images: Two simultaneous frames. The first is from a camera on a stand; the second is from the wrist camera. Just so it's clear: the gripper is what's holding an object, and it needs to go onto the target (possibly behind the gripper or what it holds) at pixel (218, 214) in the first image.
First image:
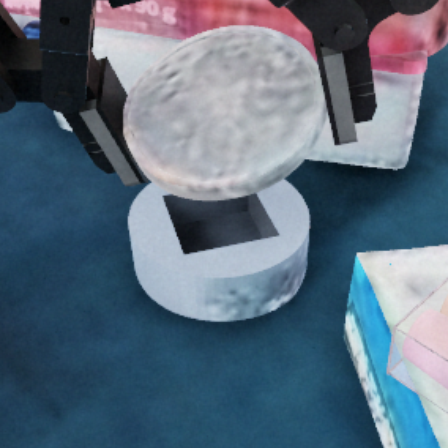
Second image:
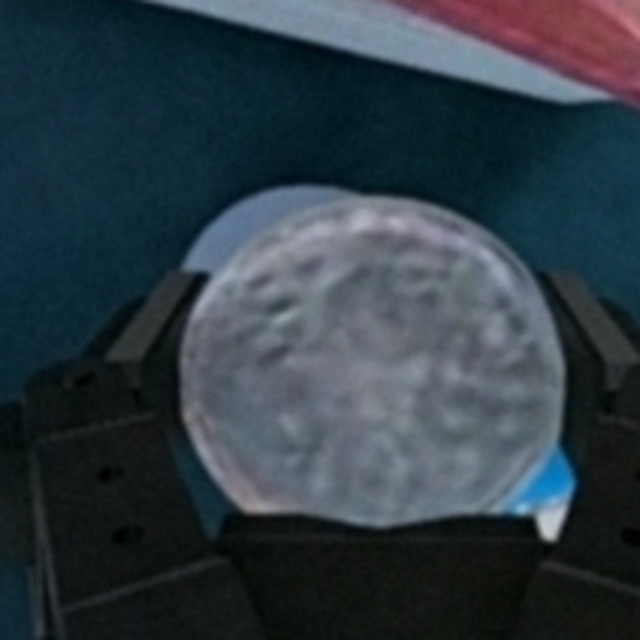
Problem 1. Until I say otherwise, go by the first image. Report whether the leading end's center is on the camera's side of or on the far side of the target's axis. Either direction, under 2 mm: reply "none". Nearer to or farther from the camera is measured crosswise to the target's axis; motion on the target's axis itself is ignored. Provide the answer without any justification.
none
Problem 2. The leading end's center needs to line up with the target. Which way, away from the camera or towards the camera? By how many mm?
towards, 1 mm
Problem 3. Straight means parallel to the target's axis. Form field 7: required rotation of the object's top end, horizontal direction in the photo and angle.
Right, 14°
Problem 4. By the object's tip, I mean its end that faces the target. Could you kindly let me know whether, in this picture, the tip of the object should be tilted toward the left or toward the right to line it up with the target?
The tip should be tilted toward the left.
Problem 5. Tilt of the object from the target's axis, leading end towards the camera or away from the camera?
away
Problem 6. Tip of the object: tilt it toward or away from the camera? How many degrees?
Toward, 20°
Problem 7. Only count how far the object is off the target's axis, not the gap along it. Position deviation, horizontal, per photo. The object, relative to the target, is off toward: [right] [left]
Right
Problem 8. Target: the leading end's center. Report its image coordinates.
(224, 114)
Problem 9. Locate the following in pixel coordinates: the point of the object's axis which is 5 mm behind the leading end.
(219, 104)
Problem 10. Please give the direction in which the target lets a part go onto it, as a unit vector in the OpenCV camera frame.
[0.07, 0.84, 0.53]
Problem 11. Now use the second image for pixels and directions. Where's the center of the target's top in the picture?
(313, 330)
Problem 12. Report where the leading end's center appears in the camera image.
(370, 369)
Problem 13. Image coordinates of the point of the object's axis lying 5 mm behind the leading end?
(371, 388)
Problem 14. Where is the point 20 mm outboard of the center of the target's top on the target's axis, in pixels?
(332, 351)
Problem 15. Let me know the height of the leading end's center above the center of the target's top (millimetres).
37 mm
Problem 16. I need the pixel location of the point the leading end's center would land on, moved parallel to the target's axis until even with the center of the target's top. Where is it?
(325, 326)
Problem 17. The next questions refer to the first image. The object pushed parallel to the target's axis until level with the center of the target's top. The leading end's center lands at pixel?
(226, 212)
